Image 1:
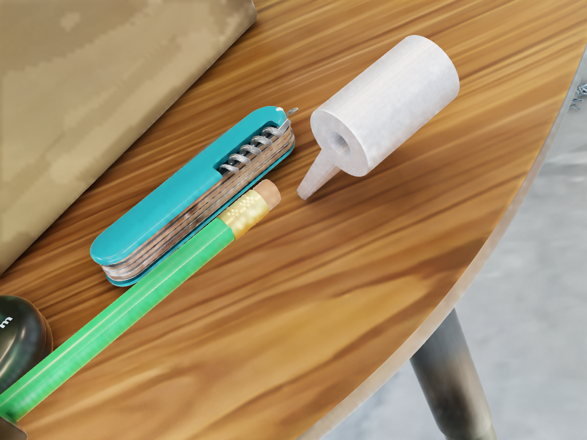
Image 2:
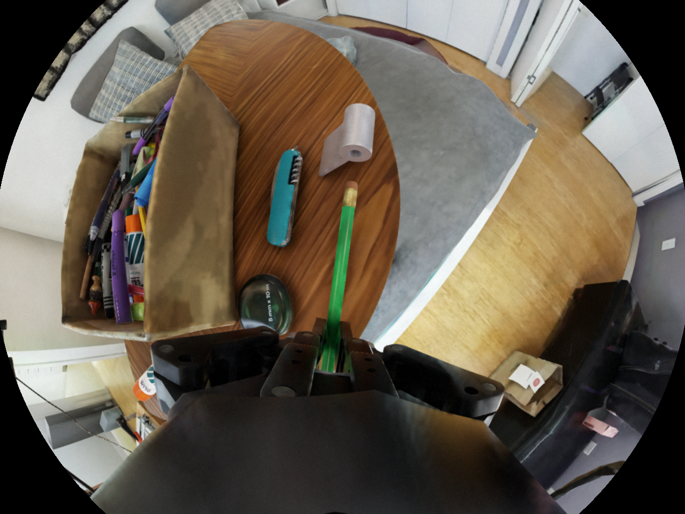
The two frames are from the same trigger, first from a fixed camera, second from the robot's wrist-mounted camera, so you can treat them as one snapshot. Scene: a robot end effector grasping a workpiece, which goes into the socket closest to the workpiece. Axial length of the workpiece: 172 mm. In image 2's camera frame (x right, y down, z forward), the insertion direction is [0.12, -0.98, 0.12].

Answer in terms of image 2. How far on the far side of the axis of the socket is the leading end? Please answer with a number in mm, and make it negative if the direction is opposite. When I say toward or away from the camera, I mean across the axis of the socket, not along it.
-3.7
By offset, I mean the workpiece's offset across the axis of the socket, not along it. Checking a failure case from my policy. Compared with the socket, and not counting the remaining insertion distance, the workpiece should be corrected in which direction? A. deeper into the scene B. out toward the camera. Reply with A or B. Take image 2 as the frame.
A
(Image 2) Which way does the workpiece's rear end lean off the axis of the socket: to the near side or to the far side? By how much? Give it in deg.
far side, 1 degree
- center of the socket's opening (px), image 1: [338, 144]
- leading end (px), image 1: [274, 188]
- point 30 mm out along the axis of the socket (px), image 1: [267, 203]
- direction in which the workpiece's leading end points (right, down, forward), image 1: [0.72, -0.62, 0.32]
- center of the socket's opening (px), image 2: [355, 153]
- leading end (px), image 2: [352, 182]
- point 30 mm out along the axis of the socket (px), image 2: [350, 189]
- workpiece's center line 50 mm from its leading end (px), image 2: [342, 252]
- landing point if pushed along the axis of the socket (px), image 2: [355, 151]
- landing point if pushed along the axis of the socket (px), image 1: [337, 136]
